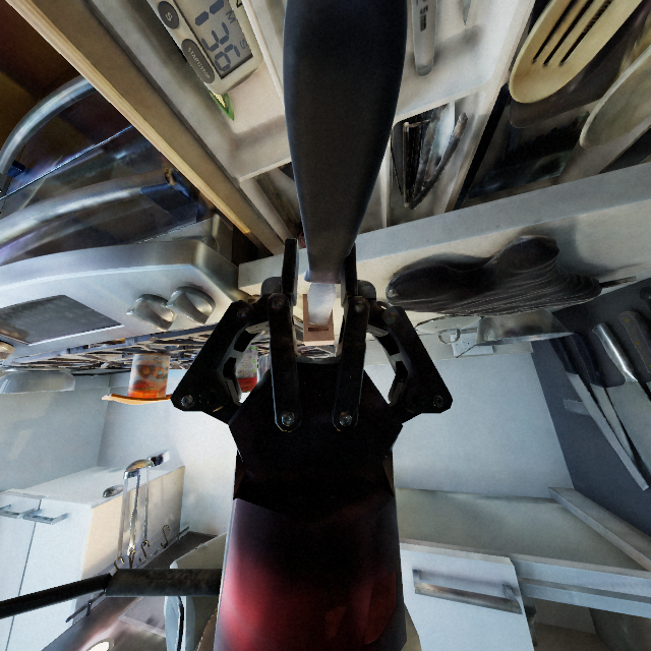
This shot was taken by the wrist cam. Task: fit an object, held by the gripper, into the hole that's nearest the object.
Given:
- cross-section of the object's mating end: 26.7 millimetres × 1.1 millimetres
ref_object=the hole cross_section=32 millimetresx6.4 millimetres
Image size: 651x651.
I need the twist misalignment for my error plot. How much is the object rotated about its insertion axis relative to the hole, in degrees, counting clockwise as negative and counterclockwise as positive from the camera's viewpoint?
-5°
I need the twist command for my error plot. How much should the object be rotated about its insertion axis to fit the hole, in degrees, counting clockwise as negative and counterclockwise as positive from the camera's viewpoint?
5°
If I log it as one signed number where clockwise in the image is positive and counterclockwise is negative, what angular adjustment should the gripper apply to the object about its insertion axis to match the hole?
-5°
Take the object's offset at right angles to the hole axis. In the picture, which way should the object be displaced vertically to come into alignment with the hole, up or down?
Down
